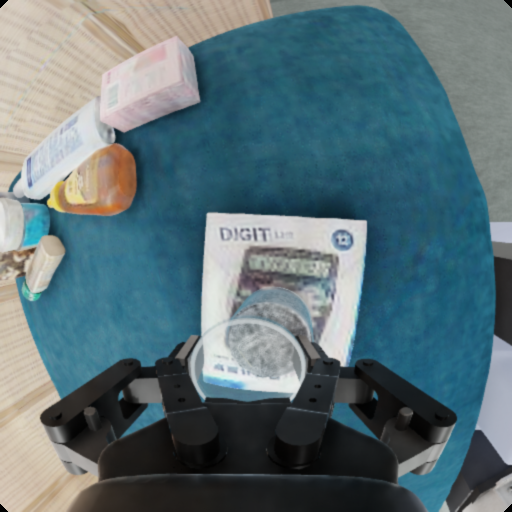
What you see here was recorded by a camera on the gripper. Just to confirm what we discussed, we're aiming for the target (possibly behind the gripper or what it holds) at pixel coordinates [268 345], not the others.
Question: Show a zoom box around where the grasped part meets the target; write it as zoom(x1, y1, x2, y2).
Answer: zoom(150, 260, 350, 460)
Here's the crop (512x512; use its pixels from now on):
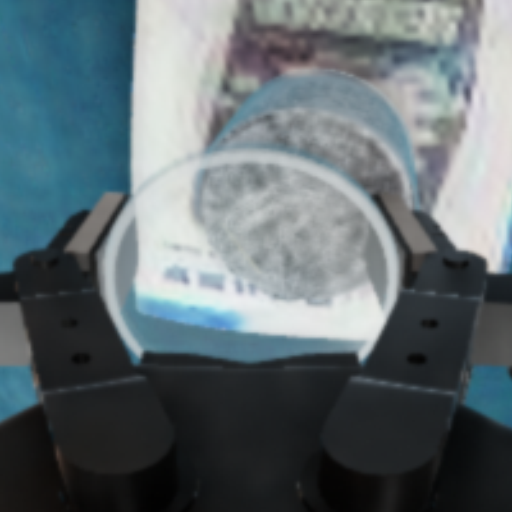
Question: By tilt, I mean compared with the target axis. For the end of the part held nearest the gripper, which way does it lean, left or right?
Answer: right
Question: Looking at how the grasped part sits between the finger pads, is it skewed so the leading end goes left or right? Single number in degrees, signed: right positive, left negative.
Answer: 0
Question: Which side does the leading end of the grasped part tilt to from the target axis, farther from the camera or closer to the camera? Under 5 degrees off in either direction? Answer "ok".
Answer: farther
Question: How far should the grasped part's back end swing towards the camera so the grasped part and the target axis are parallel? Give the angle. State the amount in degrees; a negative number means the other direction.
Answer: -8
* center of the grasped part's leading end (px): (251, 275)
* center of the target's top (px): (302, 217)
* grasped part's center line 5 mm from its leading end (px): (251, 286)
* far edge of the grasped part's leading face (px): (217, 382)
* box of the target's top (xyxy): [189, 107, 419, 311]
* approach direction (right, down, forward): [0.17, -0.11, 0.98]
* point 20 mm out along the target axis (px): (290, 258)
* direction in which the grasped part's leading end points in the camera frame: [-0.02, -0.02, 1.00]
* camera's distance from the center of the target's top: 15.8 cm
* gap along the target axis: 28.8 mm
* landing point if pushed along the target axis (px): (274, 215)
